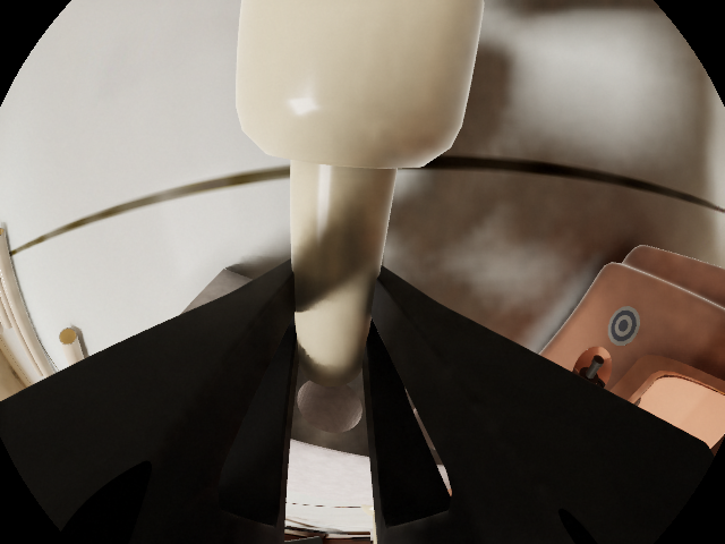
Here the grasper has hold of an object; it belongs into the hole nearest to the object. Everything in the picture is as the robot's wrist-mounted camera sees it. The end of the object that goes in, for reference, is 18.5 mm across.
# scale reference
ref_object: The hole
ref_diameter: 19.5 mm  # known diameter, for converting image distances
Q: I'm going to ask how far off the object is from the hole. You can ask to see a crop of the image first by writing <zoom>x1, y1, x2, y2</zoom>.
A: <zoom>200, 104, 640, 544</zoom>
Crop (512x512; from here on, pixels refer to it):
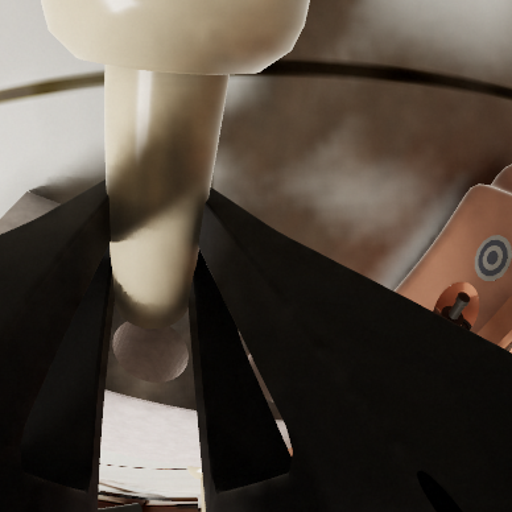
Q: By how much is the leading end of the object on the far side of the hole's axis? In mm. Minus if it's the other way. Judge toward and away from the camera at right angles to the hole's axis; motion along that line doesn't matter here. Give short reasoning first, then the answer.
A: Leading end at (151, 302), hole at (151, 348)
Gap along the axis ≈ 11.6 mm
Pushed straight in, it lands at (139, 329)
Its miss has a component of 11.9 px farther from the camera
Scale that way ≈ 3.05 px/mm
Offset = 11.9 / 3.05 = 3.9 mm
So: 3.9
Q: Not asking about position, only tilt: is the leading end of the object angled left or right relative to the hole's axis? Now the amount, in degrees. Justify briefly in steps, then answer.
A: Leading end at (151, 302)
50 mm back along its center line: (166, 77)
If it were straight, that would be at (241, 94)
The difference has a component of 72.3 px left
At about 6.26 px/mm, that's 72.3 / 6.26 = 11.5 mm
Its rear end leans asin(11.5 / 50) = 13° that way, so its leading end points right
So: 13° right
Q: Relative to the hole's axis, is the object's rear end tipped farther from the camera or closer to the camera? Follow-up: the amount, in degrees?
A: 5° closer
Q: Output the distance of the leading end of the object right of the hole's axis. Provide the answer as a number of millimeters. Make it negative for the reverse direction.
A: -4.8
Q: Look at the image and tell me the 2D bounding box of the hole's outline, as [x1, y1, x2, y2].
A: [112, 317, 188, 382]
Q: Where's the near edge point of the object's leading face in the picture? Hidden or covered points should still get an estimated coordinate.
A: (138, 329)
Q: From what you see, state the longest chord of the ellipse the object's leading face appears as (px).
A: 73
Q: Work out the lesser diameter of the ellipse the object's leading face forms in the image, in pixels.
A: 54
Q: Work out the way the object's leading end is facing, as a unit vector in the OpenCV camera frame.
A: [-0.11, 0.87, 0.49]
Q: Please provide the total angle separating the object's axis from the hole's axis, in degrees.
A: 14
